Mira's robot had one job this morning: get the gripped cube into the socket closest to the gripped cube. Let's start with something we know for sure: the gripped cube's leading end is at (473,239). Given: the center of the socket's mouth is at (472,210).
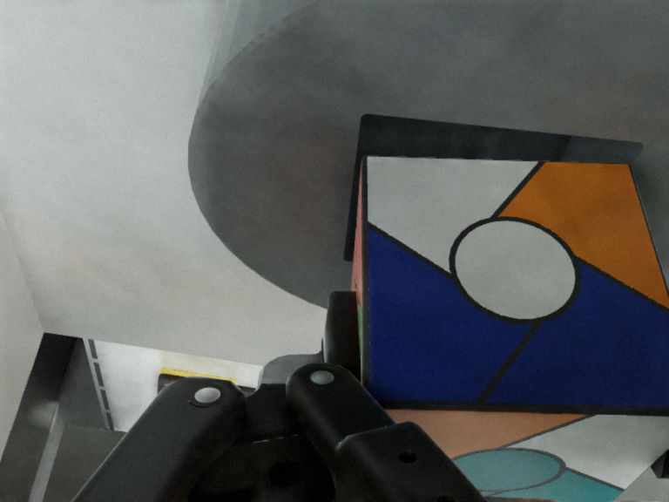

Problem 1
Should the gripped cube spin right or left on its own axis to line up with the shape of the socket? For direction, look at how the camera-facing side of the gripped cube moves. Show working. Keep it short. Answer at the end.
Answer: Across its leading end, its midline runs from (355,235) to (590,242)
Matched to the socket, that would run from (355,233) to (589,245)
So it's rolled about 2° left
=> right
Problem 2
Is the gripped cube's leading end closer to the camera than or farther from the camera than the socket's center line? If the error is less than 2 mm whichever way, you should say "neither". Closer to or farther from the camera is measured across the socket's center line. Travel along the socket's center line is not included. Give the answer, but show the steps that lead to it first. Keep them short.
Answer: Leading end at (473,239), socket at (472,210)
Gap along the axis ≈ 4.9 mm
Pushed straight in, it lands at (472,222)
Its miss has a component of 12.4 px farther from the camera
Scale that way ≈ 2.37 px/mm
Offset = 12.4 / 2.37 = 5.2 mm
=> farther
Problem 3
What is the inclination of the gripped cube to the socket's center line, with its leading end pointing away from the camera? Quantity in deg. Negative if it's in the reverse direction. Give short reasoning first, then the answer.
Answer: If it were straight, the gripped cube would be seen about 57° from end-on
It's seen about 53° from end-on
Its rear end leans 57 - 53 = 4° closer to the camera, so its leading end points farther from the camera
=> 4
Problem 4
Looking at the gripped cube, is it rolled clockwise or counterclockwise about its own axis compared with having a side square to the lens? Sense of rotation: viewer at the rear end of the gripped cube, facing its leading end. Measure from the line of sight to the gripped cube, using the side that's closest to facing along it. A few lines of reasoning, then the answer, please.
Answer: Across its leading end, its midline runs from (355,235) to (590,242)
Square to the camera, that would run from (357,253) to (596,224)
So it's rolled about 14° clockwise
=> clockwise
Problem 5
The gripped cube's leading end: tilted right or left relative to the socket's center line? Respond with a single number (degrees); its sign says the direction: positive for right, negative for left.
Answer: -5
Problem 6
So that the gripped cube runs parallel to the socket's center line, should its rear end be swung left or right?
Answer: left
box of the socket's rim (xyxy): [343, 113, 645, 283]
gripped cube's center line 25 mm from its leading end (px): (483,328)
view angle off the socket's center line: 54°
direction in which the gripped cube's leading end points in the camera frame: [0.02, -0.80, 0.59]
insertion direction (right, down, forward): [0.09, -0.84, 0.53]
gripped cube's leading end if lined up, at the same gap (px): (472,227)
